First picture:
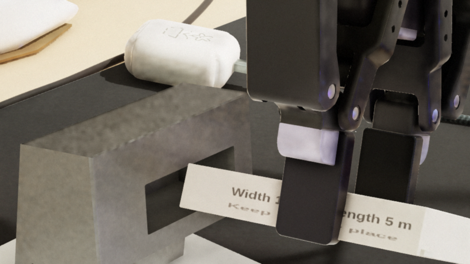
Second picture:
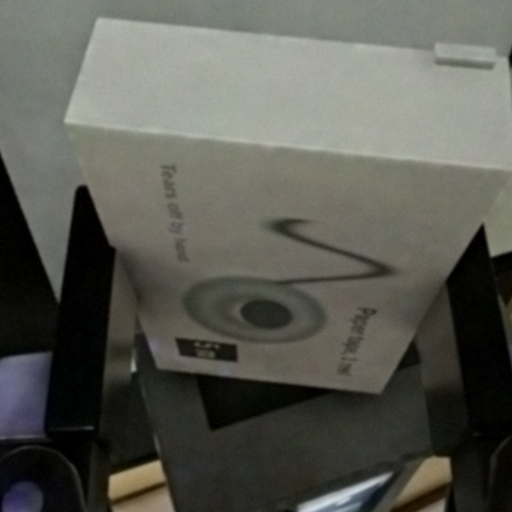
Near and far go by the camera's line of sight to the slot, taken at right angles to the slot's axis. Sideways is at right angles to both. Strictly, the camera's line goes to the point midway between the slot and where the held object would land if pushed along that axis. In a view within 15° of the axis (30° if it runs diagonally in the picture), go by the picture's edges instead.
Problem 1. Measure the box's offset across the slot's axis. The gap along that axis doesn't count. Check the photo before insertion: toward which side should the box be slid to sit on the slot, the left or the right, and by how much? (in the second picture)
The right, 8.2 mm
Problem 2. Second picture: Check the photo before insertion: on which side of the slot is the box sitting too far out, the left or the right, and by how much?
The left, 8.2 mm
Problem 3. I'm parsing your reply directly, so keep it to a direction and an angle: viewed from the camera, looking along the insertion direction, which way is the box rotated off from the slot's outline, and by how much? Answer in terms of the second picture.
clockwise 24°
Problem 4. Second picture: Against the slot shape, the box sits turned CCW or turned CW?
CW
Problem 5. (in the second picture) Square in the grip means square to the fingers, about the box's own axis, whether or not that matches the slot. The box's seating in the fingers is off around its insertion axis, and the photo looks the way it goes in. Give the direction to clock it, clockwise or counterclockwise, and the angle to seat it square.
counterclockwise, 7°
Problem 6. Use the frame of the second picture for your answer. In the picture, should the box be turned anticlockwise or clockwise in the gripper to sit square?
anticlockwise
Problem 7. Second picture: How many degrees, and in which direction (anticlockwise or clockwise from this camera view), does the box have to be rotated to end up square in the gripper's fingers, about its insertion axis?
7°, anticlockwise
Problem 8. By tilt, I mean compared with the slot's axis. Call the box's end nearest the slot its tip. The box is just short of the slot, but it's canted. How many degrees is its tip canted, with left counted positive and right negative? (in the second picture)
-4°
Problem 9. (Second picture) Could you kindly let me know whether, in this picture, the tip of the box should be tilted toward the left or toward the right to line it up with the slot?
The tip should be tilted toward the left.
